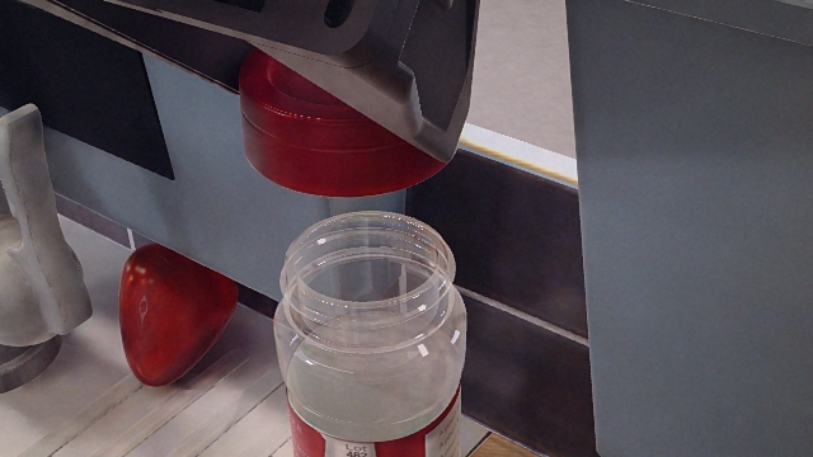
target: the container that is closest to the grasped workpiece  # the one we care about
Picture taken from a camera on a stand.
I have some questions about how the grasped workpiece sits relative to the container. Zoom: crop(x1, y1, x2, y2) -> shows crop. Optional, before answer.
crop(170, 30, 550, 410)
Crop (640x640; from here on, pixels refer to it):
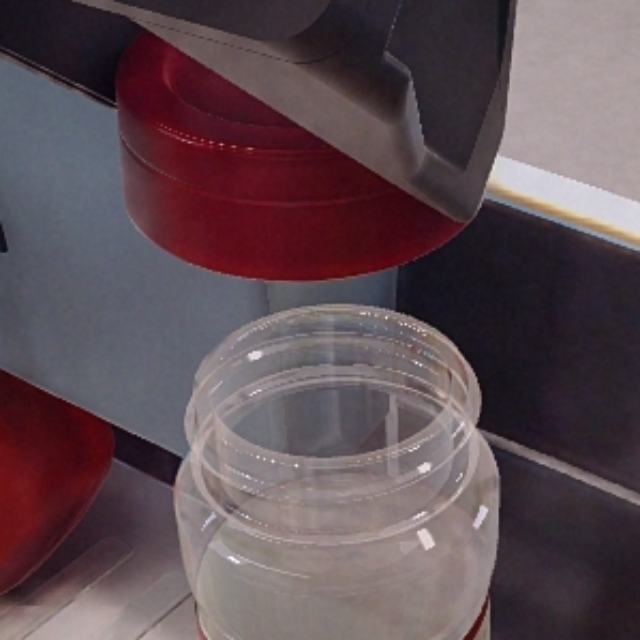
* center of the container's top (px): [330, 379]
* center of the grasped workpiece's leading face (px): [305, 183]
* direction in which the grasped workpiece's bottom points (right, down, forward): [0.01, 0.82, 0.57]
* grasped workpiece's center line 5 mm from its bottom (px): [303, 148]
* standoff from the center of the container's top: 30.1 mm
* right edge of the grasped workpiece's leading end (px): [485, 176]
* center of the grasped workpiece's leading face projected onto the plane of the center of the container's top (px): [316, 380]
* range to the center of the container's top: 24.8 cm
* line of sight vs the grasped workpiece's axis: 60°
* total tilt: 1°
